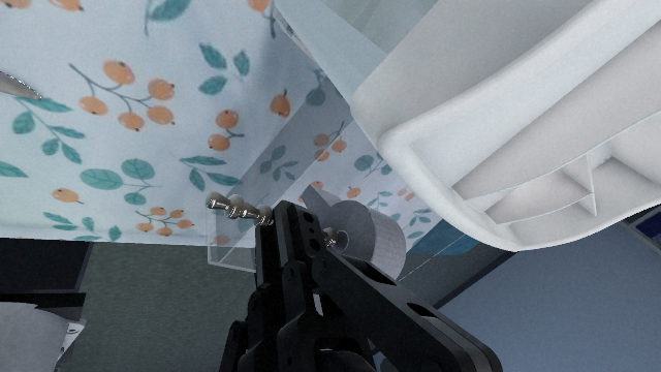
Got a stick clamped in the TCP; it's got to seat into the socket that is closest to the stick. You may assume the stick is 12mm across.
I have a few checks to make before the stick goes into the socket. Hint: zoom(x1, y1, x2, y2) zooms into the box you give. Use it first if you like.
zoom(290, 210, 400, 320)
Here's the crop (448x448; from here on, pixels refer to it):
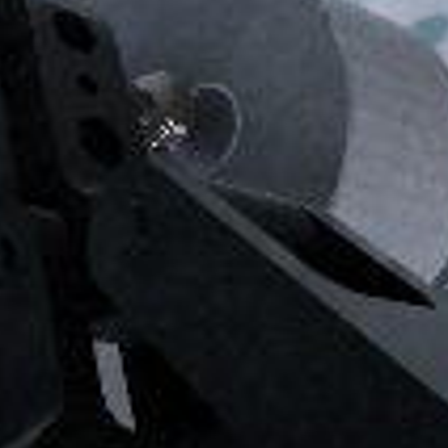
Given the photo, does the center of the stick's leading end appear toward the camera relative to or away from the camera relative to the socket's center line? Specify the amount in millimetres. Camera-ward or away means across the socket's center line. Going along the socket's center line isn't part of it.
4 mm away
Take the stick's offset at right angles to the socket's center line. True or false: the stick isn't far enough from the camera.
False
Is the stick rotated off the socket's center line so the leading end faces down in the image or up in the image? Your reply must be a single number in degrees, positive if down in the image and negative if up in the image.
2
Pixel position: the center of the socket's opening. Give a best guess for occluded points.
(203, 127)
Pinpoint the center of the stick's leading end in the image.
(170, 117)
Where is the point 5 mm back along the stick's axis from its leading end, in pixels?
(146, 109)
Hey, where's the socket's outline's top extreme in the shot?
(214, 87)
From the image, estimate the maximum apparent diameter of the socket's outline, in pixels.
84
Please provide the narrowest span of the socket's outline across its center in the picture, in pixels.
61
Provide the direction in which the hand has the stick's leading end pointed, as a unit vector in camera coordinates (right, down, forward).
[0.73, 0.35, 0.59]
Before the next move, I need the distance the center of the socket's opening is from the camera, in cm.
17.4 cm
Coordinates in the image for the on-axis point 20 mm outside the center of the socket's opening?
(109, 101)
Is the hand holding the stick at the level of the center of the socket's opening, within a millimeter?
no
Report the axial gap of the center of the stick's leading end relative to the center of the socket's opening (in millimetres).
3
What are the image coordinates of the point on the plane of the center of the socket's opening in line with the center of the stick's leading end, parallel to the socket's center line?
(185, 121)
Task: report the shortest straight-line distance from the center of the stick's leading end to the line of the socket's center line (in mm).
4
